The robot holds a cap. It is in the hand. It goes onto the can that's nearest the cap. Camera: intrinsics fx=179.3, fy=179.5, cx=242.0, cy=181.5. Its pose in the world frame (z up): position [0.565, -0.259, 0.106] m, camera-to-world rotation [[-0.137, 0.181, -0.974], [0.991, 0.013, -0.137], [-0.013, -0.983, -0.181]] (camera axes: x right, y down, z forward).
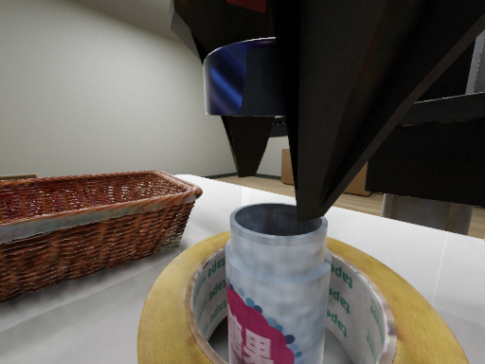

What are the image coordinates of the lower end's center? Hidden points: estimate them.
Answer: (271, 115)
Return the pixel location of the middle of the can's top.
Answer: (276, 215)
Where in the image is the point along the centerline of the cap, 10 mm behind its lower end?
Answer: (272, 86)
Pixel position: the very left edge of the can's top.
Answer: (230, 213)
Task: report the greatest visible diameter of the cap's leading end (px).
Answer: 137
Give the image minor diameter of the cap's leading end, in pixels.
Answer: 2
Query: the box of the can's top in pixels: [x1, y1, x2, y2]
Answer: [230, 202, 327, 238]
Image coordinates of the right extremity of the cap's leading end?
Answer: (339, 115)
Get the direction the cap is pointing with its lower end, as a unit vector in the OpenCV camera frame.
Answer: [0.00, 0.93, 0.36]
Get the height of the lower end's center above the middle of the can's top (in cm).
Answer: 4.08
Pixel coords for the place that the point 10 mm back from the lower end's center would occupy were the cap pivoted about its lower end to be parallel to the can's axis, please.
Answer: (271, 87)
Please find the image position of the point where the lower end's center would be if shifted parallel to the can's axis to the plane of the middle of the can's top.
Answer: (269, 216)
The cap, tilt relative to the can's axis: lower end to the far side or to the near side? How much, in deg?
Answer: 10° to the far side
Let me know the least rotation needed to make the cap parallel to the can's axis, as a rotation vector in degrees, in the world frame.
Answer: [2, -10, 0]
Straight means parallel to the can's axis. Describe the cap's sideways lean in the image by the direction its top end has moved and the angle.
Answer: Right, 3°
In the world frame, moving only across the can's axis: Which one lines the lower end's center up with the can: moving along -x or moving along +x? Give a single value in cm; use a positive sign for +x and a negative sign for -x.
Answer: -0.07
